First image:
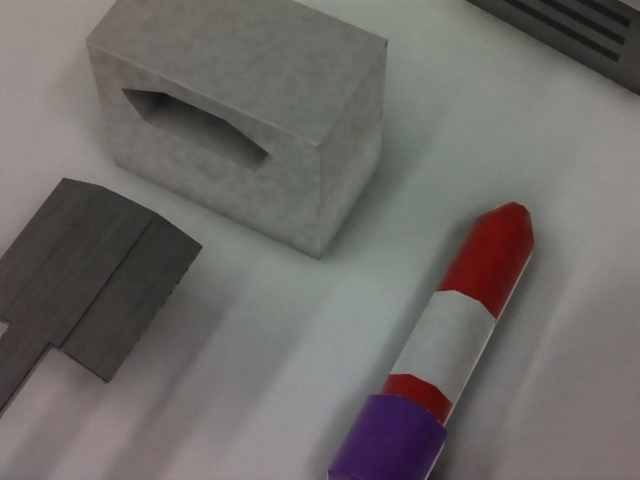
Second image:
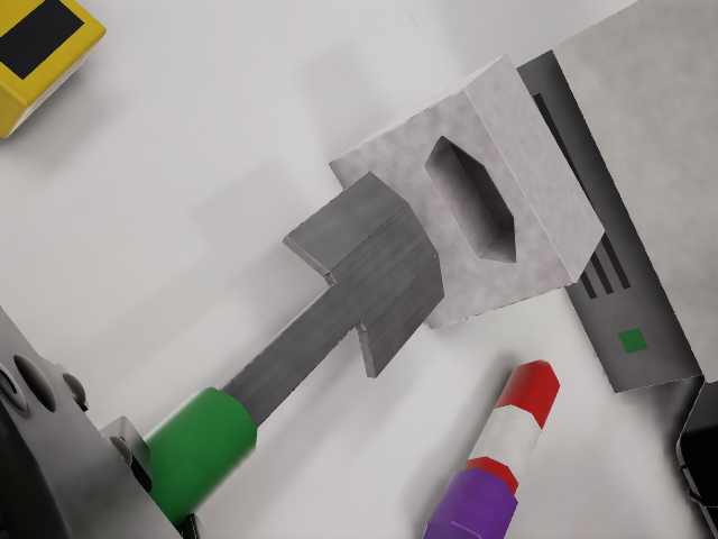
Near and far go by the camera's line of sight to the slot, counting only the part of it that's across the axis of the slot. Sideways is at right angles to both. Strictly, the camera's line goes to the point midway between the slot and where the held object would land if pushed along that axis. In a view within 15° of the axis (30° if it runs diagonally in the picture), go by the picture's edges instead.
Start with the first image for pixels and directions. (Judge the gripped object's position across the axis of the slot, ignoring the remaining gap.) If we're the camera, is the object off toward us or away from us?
away from us

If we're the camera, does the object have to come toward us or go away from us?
toward us
